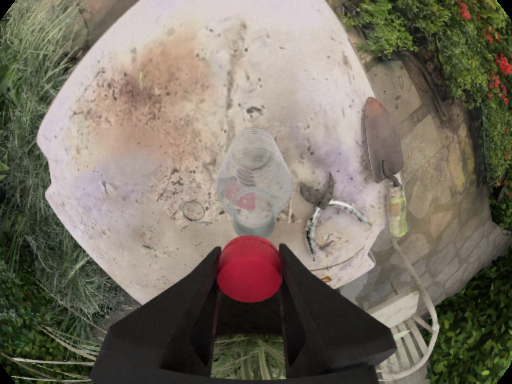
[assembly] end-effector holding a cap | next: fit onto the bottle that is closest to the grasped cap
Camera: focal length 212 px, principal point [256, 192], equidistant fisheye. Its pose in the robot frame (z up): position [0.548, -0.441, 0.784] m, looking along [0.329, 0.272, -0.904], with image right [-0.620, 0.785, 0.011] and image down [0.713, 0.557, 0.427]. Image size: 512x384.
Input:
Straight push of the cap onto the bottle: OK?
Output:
No. Tilt the cap's back end 5 degrees farther from the camera, pivoting on its leading end. Move the cap 2 mm right and 9 mm closer to the camera. Then slide it straight on.

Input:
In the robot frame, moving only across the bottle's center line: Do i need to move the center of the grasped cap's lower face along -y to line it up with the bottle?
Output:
Yes

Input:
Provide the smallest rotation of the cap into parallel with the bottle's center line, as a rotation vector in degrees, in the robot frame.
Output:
[-4, 3, 0]

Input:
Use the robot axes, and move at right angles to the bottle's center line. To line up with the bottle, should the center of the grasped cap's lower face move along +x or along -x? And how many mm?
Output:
-x, 9 mm

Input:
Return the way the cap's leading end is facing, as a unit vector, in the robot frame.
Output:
[0.06, 0.07, -1.00]

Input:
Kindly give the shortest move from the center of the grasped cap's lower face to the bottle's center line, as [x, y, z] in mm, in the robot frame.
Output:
[-8.5, -4.1, 0.0]
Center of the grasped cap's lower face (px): [250, 259]
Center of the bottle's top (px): [253, 224]
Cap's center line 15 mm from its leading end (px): [249, 278]
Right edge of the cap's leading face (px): [279, 260]
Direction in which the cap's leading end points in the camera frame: [0.00, -0.35, 0.94]
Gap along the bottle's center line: 20 mm
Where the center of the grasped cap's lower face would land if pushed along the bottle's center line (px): [250, 237]
